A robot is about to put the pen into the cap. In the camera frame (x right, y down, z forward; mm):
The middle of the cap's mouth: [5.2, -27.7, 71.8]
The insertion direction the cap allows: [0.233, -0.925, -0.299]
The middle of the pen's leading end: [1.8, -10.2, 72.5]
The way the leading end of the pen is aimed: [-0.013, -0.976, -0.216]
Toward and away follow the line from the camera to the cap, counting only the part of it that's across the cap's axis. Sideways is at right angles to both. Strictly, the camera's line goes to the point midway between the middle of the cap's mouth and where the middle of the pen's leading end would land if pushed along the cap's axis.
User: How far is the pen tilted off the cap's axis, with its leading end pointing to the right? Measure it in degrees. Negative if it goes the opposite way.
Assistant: -14
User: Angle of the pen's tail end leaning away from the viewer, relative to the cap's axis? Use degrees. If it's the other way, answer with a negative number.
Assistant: -5
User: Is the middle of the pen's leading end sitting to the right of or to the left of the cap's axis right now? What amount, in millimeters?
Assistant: Right, 1 mm
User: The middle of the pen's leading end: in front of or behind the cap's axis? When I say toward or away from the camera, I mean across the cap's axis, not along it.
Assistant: In front
